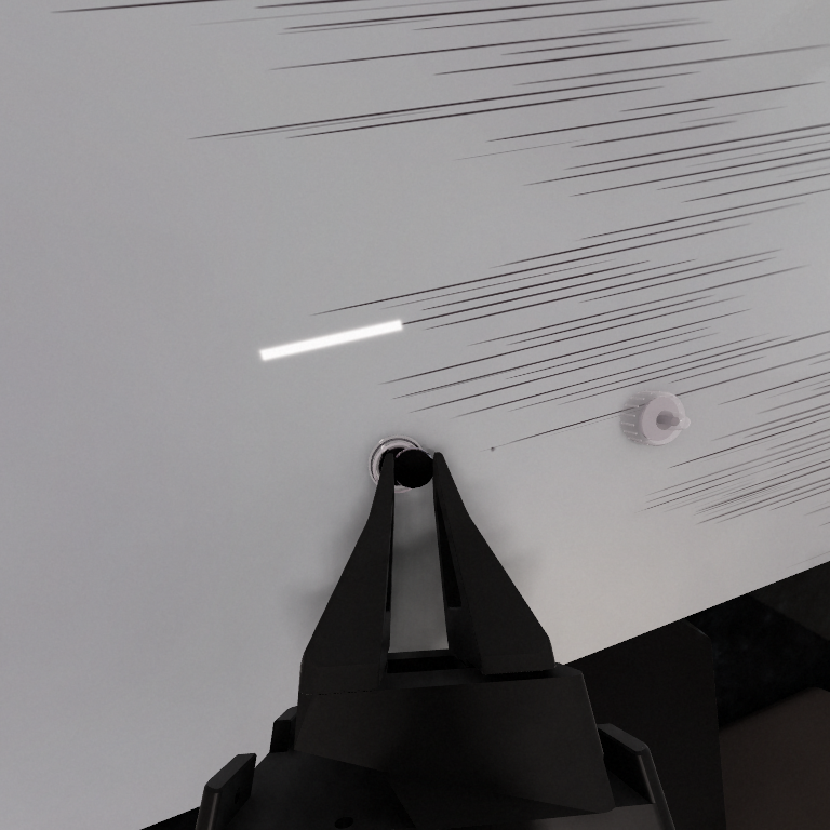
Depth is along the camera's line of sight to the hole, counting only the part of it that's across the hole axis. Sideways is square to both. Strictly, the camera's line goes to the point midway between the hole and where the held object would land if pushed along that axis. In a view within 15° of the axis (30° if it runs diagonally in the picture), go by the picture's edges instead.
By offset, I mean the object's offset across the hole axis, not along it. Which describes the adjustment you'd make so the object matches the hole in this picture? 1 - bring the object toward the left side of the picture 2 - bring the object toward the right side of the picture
1

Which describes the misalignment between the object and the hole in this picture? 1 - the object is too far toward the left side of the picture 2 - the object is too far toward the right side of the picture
2

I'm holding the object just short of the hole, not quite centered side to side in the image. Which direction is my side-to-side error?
Rightward.
